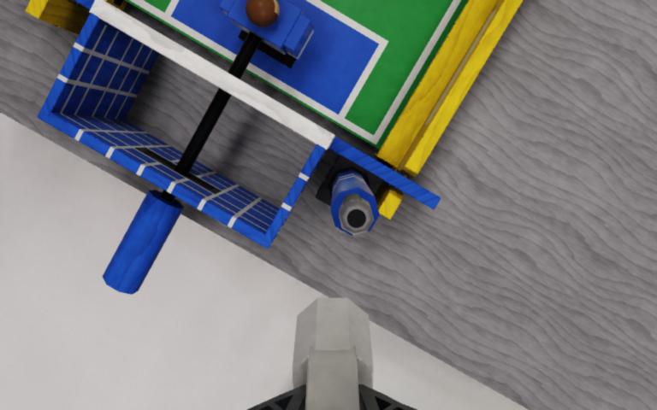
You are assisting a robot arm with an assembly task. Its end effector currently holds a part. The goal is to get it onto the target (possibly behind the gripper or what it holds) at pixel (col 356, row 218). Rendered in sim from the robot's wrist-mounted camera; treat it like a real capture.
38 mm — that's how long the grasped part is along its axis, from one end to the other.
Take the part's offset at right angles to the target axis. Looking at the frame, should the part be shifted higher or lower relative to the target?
Higher

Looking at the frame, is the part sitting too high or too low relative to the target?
Too low

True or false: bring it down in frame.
False

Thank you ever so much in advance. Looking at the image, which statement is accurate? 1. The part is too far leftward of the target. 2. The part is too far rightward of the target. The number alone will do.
1

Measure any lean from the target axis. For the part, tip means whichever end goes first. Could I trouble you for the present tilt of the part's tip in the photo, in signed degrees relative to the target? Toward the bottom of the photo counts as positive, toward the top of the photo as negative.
-19°

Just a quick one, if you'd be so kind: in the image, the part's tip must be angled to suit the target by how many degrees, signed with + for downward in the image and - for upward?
+19°
